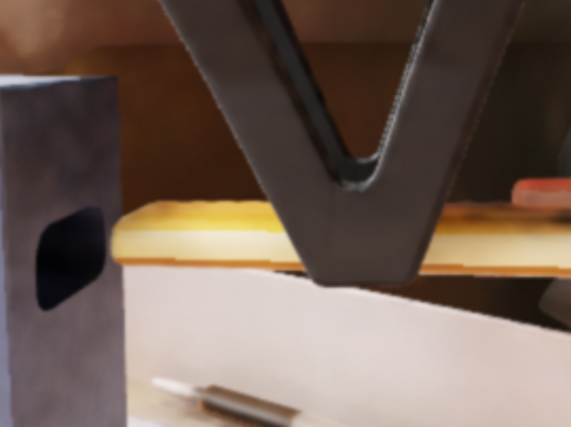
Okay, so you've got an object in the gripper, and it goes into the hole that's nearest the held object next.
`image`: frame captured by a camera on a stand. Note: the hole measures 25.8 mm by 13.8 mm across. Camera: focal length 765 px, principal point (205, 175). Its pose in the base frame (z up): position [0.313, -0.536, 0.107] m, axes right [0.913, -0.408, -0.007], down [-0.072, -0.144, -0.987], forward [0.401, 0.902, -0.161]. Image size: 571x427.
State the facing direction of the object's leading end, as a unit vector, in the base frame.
[-0.80, 0.60, -0.04]
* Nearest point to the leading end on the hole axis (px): (119, 257)

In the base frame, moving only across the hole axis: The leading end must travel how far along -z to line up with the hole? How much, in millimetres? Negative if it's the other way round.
3.4
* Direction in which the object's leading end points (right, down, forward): [-0.97, 0.01, 0.22]
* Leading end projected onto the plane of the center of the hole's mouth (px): (82, 229)
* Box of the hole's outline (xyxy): [35, 204, 105, 310]

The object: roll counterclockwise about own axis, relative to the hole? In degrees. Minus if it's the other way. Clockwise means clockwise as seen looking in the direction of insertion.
-2

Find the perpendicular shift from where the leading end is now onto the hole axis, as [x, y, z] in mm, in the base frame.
[-2.2, -2.6, -3.4]

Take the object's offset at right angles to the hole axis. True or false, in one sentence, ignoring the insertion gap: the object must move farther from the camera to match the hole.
False, it must not move farther from the camera.
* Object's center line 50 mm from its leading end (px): (436, 234)
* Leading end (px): (126, 232)

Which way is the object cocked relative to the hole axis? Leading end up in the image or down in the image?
Down

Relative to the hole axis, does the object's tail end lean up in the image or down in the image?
Up

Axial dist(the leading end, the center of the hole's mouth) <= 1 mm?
No

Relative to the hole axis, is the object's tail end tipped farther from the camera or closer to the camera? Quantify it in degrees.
Farther, 3°

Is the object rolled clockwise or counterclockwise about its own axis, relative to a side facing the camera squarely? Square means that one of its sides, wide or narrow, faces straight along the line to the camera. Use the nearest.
Counterclockwise
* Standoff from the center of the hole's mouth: 8.2 mm
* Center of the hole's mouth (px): (73, 254)
